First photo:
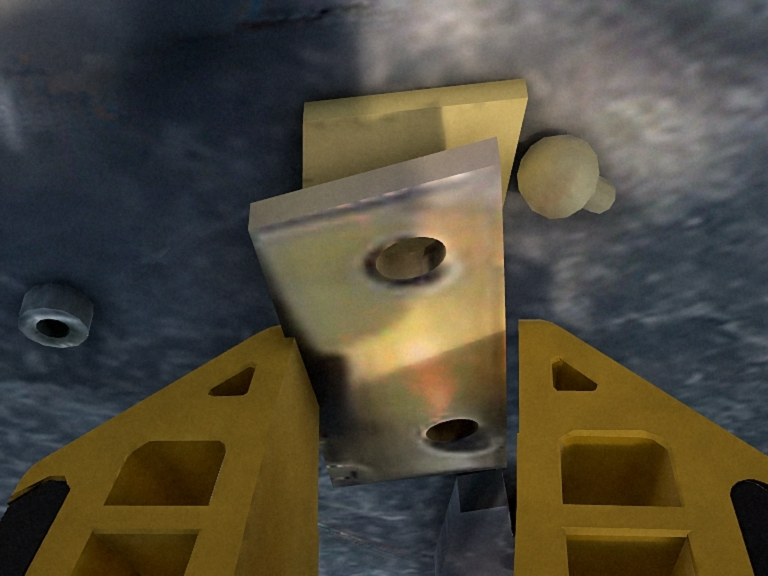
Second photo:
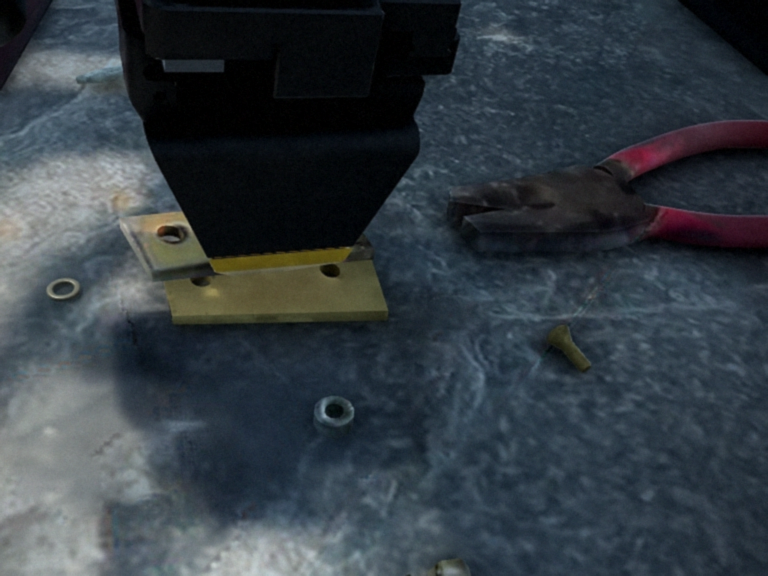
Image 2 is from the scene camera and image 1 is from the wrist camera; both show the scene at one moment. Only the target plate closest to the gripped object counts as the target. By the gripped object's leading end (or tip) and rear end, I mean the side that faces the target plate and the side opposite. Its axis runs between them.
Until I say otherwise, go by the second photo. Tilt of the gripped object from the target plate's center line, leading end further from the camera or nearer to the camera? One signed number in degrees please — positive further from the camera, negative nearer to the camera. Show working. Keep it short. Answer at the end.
If it were straight, the gripped object would be seen about 52° from end-on
It's seen about 52° from end-on
Its rear end leans 52 - 52 = 0°
=> 0
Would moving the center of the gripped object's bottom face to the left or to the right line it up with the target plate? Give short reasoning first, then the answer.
Leading end at (247, 243), target plate at (272, 283)
Gap along the axis ≈ 15.9 mm
Pushed straight on, it lands at (248, 283)
Its miss has a component of 23.6 px to the left
Scale that way ≈ 3.28 px/mm
Offset = 23.6 / 3.28 = 7.2 mm
=> right
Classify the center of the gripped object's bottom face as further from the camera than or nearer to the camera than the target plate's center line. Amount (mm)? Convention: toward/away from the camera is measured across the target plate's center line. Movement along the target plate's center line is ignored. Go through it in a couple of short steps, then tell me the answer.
The second photo: leading end at (247, 243), target plate at (272, 283)
The first photo: leading end at (397, 341), target plate at (392, 280)
Let g be the gap along the axis, d the offset away from the second photo's camera, and s the offset to the right in the second photo
s ≈ -7.2 mm
In the second photo it looks 11.8 mm out along the axis: 0.75 g + 0.66 d + 0.01 s = 11.8
In the first photo it looks 0.5 mm across the axis (right is positive): 1.0 d - 0.09 s = 0.5
Solving: g = 16.0 mm, d = -0.1 mm
=> nearer, 0.1 mm
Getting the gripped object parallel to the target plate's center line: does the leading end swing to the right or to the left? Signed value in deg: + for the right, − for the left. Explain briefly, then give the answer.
Leading end at (247, 243)
10 mm back along its center line: (247, 215)
If it were straight, that would be at (246, 215)
The difference has a component of 0.7 px to the right
At about 3.53 px/mm, that's 0.7 / 3.53 = 0.2 mm
Its rear end leans asin(0.2 / 10) = 1° that way, so its leading end points to the left
=> 1
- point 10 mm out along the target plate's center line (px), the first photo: (393, 336)
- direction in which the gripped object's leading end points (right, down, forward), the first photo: [-0.01, -0.80, 0.60]
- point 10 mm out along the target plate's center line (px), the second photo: (272, 258)
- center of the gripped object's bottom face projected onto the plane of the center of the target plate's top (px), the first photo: (395, 248)
